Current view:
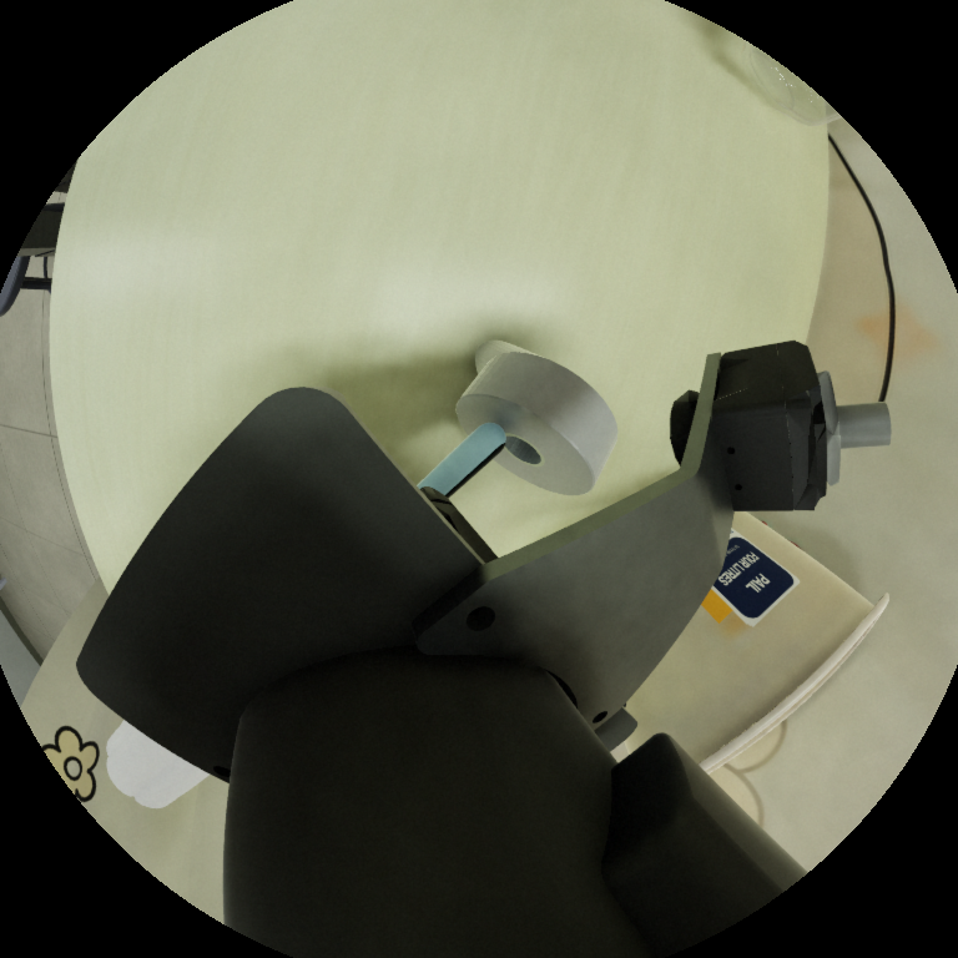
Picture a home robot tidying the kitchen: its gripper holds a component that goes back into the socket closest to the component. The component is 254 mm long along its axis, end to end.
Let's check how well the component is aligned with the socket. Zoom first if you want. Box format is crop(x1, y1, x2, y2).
crop(370, 350, 580, 560)
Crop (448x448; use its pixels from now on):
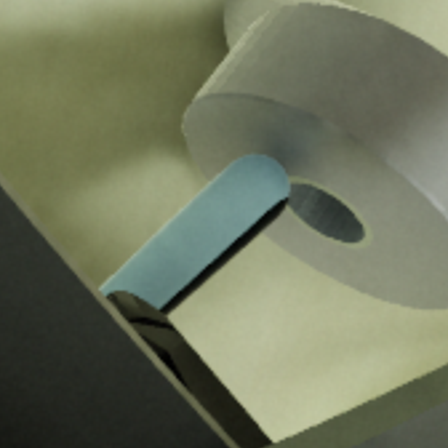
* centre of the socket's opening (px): (323, 213)
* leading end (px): (278, 167)
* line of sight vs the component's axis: 66.2°
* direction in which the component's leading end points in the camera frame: [0.71, -0.65, 0.27]
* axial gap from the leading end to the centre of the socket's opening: 1.1 mm
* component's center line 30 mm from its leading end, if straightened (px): (189, 297)
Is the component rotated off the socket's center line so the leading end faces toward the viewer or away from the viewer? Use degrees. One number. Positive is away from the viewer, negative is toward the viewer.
2.3
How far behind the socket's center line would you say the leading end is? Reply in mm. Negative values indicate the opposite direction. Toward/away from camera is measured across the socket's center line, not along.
-9.6
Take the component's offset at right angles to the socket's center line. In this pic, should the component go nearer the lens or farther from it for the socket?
Farther
